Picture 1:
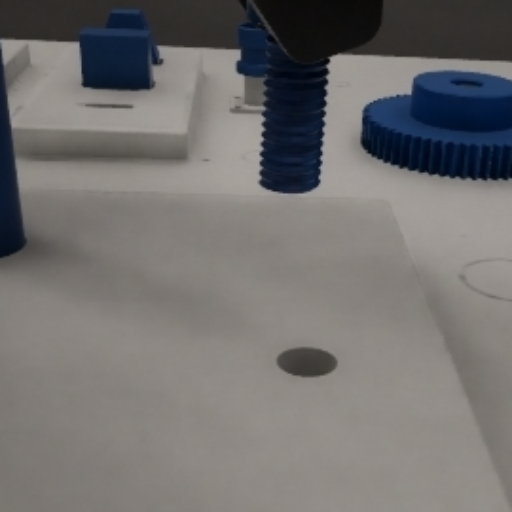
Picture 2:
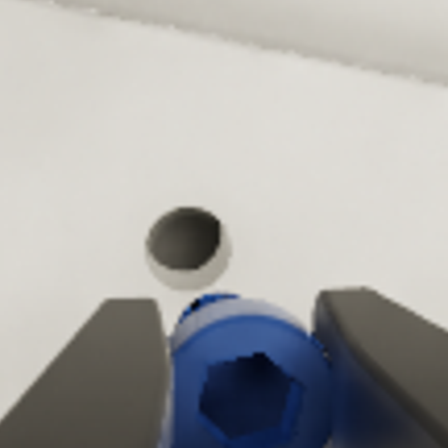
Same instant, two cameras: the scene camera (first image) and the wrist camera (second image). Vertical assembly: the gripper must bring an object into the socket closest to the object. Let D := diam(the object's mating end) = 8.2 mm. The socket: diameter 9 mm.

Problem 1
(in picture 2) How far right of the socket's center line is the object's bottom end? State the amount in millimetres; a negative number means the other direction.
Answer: 1.6
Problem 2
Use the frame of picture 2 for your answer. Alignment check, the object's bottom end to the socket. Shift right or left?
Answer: left
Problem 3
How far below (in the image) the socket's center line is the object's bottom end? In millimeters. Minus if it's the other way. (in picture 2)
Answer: 4.1
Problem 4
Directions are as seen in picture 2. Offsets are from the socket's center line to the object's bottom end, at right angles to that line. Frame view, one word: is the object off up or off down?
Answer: down
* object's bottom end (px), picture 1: [289, 184]
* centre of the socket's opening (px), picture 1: [307, 361]
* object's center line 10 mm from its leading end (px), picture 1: [294, 108]
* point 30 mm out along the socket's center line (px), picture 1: [316, 166]
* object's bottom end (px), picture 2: [218, 336]
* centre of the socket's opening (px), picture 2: [188, 249]
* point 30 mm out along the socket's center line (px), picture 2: [202, 294]
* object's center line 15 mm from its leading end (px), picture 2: [232, 367]
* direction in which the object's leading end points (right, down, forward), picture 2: [0.06, 0.09, 0.99]
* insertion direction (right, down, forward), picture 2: [0.07, 0.07, 1.00]
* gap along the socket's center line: 28.2 mm
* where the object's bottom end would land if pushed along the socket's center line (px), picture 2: [202, 287]
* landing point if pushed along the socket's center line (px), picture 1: [283, 368]
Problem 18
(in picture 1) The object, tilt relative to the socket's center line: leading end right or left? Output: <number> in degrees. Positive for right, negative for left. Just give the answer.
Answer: -2
